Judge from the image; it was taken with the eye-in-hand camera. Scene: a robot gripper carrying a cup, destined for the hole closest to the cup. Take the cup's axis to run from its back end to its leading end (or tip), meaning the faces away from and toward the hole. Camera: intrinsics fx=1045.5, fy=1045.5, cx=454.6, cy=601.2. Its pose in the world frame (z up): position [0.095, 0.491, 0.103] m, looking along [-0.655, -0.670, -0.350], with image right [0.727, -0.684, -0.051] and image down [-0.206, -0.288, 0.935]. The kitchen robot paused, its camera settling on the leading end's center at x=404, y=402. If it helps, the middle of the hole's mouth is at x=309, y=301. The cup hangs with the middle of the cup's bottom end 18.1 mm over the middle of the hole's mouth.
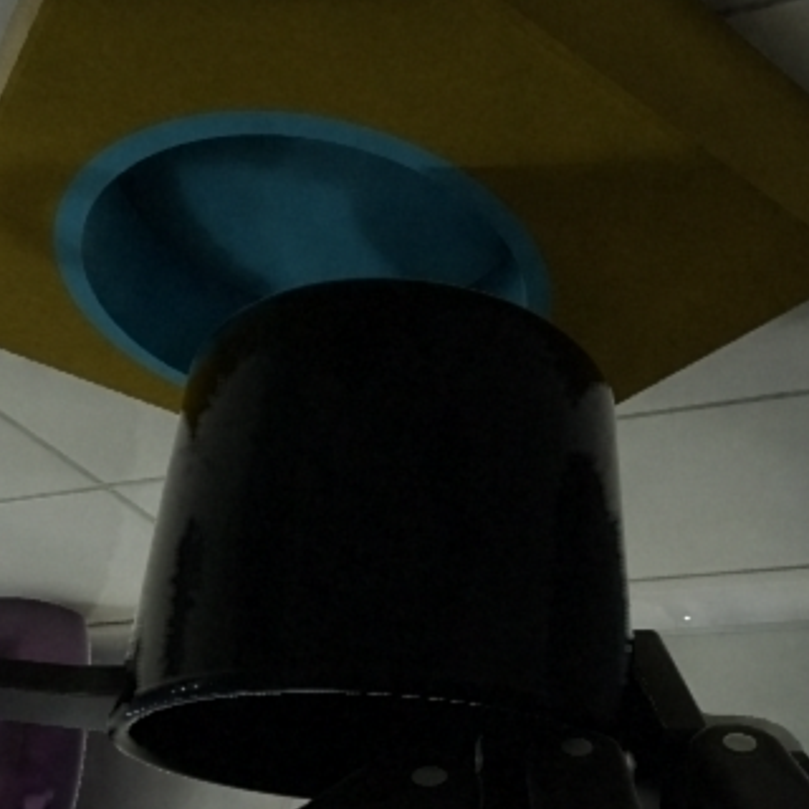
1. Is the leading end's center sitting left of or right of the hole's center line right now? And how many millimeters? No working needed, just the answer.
17.7 mm right

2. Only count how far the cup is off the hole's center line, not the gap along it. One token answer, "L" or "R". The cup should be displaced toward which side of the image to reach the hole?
L

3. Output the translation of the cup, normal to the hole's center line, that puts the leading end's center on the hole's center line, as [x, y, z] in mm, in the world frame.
[-11.7, 13.3, 0.0]

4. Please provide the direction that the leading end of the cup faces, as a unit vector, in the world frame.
[-0.01, 0.00, -1.00]

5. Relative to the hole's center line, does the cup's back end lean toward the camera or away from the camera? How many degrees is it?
1° toward

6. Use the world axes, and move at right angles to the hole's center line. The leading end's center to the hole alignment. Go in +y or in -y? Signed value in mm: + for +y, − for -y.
13.3

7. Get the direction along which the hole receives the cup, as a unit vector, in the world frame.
[0.00, 0.00, -1.00]
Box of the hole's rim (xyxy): [81, 135, 525, 413]
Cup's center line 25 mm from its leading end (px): x=394, y=537
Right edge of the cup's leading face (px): x=602, y=425
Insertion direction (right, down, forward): [0.05, -0.94, 0.35]
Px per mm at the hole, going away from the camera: 3.5
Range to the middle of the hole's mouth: 19.0 cm
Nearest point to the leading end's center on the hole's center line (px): x=298, y=392
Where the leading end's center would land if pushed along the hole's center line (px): x=411, y=312
